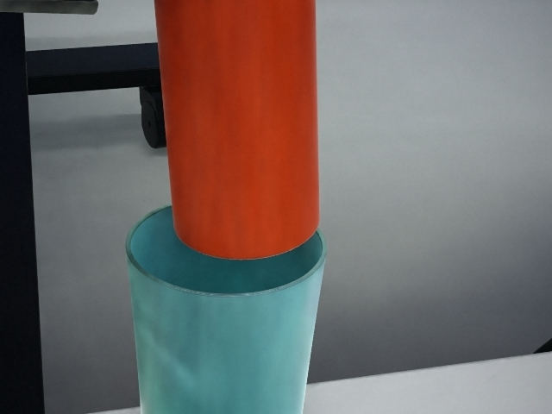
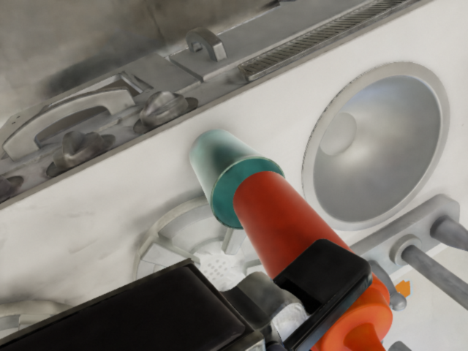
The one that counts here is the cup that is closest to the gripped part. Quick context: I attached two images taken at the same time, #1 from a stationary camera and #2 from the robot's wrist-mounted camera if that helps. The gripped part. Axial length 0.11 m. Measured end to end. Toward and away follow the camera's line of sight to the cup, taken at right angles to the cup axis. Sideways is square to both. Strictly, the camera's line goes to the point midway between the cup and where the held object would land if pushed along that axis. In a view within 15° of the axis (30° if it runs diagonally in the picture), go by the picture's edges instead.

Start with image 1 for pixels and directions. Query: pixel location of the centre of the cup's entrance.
(226, 242)
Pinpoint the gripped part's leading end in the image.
(246, 223)
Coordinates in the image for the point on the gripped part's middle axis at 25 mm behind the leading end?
(241, 127)
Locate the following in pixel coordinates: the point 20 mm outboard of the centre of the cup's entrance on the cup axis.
(228, 166)
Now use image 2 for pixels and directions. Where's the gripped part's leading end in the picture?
(261, 197)
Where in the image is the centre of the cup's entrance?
(249, 194)
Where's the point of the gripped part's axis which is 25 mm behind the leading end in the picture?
(278, 222)
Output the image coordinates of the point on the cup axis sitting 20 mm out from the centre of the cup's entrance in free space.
(264, 212)
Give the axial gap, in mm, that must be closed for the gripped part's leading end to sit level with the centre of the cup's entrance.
5 mm
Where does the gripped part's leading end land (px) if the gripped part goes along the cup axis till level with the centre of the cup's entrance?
(257, 193)
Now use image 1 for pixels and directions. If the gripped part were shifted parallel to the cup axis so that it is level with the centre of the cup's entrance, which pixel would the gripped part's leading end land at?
(246, 243)
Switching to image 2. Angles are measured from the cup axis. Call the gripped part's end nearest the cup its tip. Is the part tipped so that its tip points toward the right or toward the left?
Its tip points toward the right.
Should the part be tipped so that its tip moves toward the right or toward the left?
Its tip should move toward the left.
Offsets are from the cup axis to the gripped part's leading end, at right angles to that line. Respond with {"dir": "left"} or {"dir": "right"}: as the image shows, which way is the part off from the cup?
{"dir": "right"}
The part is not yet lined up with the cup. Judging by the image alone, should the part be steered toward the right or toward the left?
Toward the left
